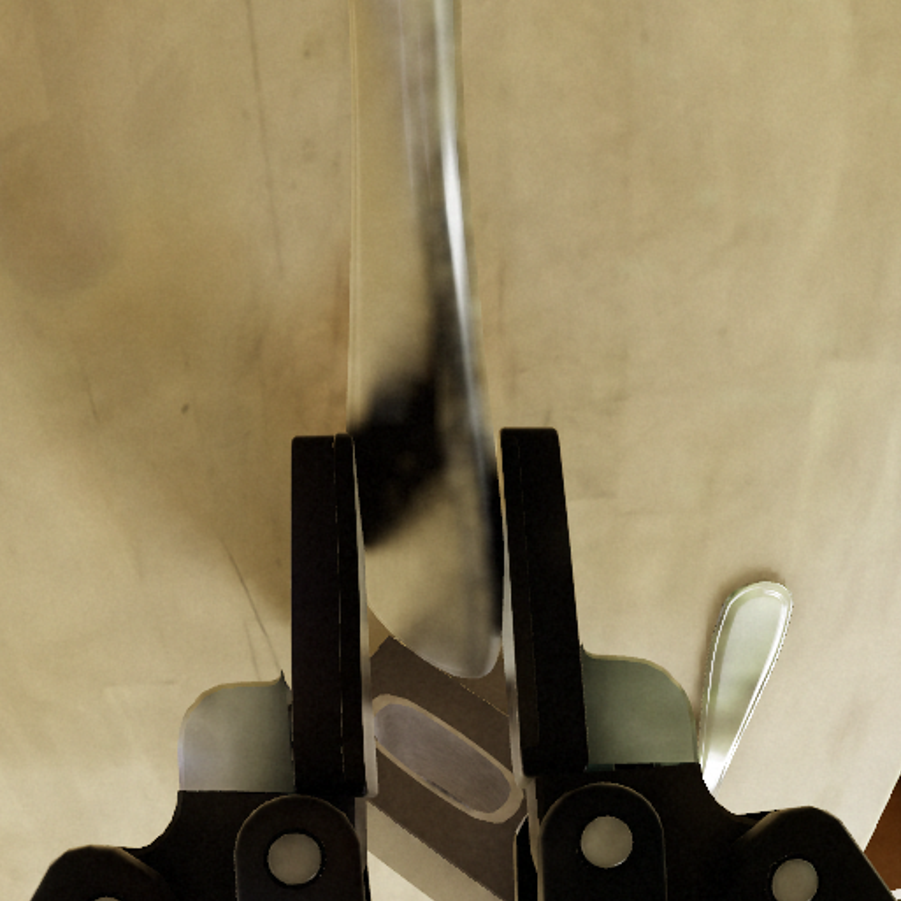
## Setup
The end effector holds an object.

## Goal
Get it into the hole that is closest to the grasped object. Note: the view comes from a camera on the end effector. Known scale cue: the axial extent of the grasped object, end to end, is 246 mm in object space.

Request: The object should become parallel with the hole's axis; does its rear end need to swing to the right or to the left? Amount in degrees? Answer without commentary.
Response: Left, 1 deg
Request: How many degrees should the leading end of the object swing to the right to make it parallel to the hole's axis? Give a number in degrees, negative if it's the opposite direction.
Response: 1
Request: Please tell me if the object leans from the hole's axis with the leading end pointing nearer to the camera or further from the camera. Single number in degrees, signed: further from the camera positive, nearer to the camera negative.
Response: 0
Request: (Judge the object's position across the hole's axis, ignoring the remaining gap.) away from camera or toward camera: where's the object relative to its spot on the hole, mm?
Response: away from camera, 5.8 mm
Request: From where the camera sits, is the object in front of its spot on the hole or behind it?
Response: behind
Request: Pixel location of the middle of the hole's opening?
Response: [439, 757]
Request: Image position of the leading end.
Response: [429, 648]
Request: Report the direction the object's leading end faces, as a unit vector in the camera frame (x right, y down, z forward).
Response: [0.02, 0.57, 0.82]
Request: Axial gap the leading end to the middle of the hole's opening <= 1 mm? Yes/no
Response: No
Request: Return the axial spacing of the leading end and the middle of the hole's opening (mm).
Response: 29.6 mm
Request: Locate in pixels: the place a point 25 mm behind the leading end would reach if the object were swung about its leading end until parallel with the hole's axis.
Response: [420, 554]
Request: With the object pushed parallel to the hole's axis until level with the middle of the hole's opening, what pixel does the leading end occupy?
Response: [437, 726]
